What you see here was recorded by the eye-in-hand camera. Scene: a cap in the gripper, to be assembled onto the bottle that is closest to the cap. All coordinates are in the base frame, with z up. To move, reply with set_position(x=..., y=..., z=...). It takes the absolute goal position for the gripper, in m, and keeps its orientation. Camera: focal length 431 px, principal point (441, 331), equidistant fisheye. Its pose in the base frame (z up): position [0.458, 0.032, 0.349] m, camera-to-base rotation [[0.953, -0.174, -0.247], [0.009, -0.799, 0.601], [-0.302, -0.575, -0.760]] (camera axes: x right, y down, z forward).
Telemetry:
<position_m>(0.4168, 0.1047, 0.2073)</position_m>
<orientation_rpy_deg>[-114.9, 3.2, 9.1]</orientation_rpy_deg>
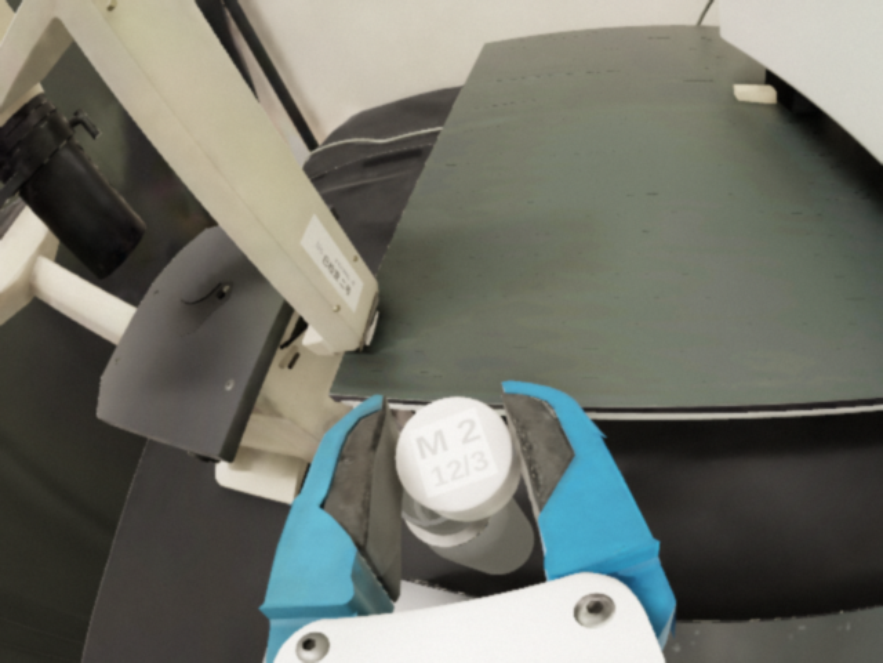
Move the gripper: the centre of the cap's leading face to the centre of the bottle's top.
set_position(x=0.3982, y=0.1020, z=0.1992)

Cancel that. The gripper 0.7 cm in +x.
set_position(x=0.4238, y=0.1047, z=0.2073)
